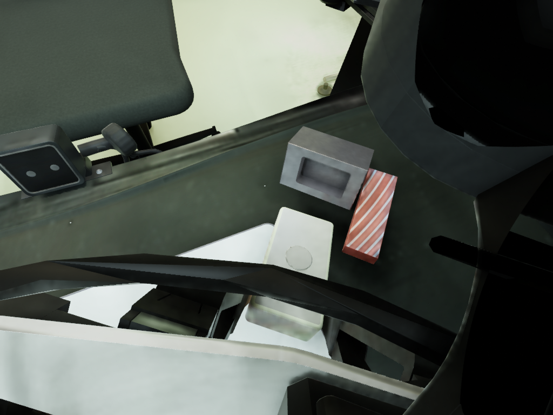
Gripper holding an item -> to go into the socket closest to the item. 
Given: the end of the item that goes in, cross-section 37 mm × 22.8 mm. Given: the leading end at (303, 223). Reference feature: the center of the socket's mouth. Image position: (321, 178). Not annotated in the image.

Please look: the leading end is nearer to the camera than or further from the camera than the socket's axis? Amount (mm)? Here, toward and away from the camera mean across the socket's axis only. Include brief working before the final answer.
Leading end at (303, 223), socket at (321, 178)
Gap along the axis ≈ 37.4 mm
Pushed straight in, it lands at (318, 195)
Its miss has a component of 17.2 px further from the camera
Scale that way ≈ 1.09 px/mm
Offset = 17.2 / 1.09 = 15.8 mm
Final answer: further, 15.8 mm
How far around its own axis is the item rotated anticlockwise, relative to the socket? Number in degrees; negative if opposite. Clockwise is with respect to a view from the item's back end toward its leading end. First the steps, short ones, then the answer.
Across its leading end, its midline runs from (279, 215) to (328, 232)
Matched to the socket, that would run from (278, 216) to (328, 230)
So it's rolled about 5° clockwise
Final answer: -5
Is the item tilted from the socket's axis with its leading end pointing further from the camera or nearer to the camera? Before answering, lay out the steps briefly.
If it were straight, the item would be seen about 42° from end-on
It's seen about 49° from end-on
Its back end leans 49 - 42 = 7° further from the camera, so its leading end points nearer to the camera
Final answer: nearer
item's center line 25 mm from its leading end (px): (296, 252)
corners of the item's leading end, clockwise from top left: (282, 204), (334, 222), (322, 241), (275, 225)
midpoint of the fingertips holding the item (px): (286, 296)
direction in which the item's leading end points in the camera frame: [0.24, -0.69, 0.68]
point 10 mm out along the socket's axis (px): (318, 184)
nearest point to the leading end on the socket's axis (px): (307, 205)
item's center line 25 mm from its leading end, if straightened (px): (291, 247)
